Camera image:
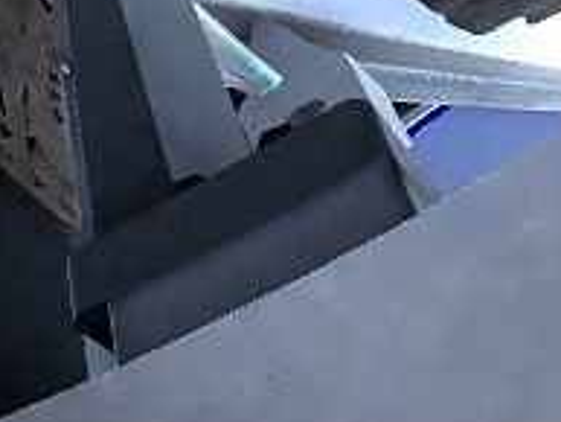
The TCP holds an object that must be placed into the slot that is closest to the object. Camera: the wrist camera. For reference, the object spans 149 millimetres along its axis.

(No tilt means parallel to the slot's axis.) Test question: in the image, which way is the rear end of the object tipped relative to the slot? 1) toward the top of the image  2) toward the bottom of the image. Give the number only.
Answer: 1

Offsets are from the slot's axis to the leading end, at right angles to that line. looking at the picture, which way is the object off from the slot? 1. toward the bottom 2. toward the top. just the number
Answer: 2

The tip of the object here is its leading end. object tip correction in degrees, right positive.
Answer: -4

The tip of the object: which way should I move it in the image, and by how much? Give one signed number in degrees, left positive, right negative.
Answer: 4°

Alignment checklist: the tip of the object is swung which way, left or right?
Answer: right

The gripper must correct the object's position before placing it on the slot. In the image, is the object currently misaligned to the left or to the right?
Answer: To the left
